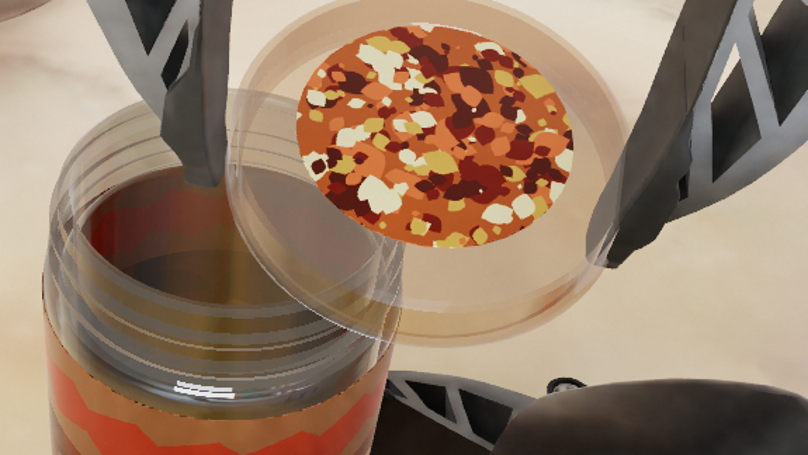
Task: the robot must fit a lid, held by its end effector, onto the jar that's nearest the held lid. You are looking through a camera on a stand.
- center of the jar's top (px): (233, 187)
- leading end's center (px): (425, 175)
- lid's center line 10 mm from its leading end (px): (433, 138)
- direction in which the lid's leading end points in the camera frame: [-0.09, 0.55, 0.83]
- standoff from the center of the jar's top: 8.1 mm
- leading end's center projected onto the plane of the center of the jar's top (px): (417, 211)
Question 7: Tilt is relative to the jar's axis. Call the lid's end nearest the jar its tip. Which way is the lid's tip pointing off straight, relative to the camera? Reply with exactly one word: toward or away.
away
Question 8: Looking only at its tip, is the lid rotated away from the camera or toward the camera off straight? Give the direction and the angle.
Away from the camera, 14°
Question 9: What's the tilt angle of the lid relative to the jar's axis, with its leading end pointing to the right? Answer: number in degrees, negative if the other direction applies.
1
